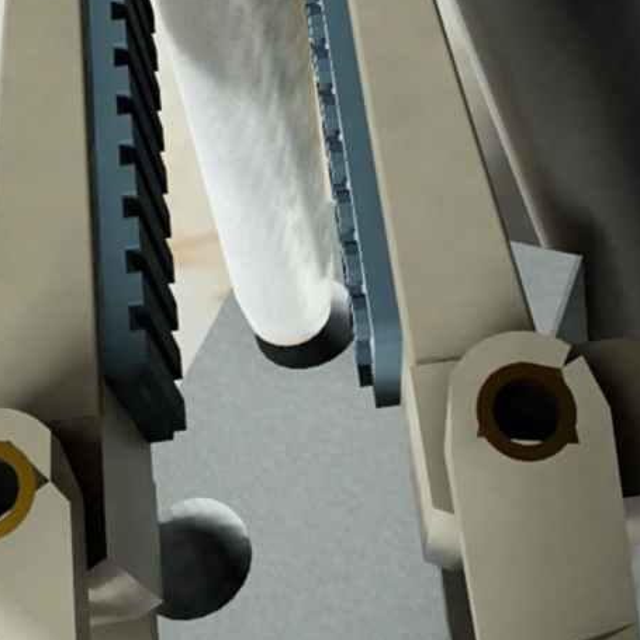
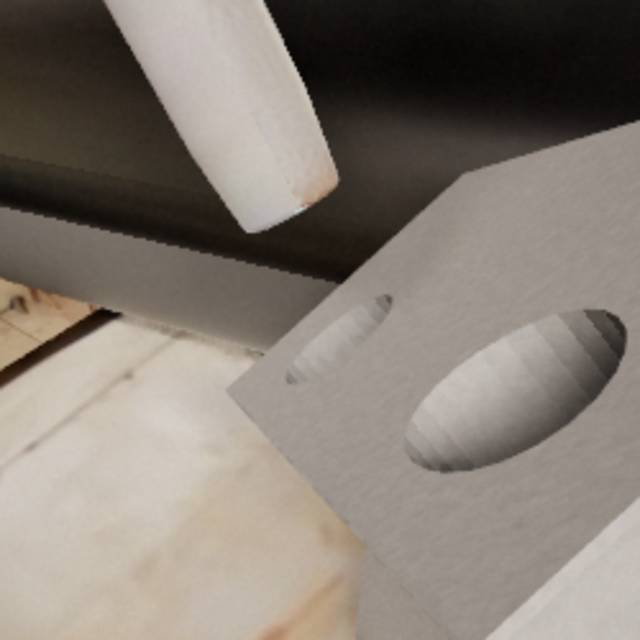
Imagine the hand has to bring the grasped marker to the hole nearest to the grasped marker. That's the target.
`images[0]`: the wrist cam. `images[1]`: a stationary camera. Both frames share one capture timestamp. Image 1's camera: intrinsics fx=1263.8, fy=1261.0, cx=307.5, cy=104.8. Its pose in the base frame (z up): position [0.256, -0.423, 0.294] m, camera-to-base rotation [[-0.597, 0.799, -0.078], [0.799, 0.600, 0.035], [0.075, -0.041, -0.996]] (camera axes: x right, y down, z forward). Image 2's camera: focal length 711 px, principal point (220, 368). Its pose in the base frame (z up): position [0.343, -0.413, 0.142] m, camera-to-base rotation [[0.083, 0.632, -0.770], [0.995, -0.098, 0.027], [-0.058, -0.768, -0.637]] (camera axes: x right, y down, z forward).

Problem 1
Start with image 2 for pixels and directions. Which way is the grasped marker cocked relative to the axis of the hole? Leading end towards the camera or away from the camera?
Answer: away
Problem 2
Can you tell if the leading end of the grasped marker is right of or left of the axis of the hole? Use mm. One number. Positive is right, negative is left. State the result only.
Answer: 6
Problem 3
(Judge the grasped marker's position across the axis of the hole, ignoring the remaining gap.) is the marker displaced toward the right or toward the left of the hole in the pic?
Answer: toward the right
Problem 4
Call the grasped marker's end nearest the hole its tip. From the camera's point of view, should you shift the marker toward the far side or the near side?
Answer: The far side
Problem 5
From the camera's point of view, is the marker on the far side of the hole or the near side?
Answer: The near side
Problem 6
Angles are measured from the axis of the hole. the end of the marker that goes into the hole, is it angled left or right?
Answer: left
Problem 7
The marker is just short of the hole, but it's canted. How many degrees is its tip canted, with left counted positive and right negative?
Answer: +11°
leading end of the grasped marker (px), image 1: (288, 308)
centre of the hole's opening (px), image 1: (305, 320)
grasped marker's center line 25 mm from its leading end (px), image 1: (272, 227)
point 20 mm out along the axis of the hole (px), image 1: (280, 248)
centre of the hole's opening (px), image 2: (336, 341)
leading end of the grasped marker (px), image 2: (292, 212)
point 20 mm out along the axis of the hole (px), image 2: (239, 227)
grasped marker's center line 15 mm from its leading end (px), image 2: (229, 95)
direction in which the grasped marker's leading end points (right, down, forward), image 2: [0.50, 0.82, 0.27]
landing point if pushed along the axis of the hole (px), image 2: (383, 322)
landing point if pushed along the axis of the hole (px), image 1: (310, 369)
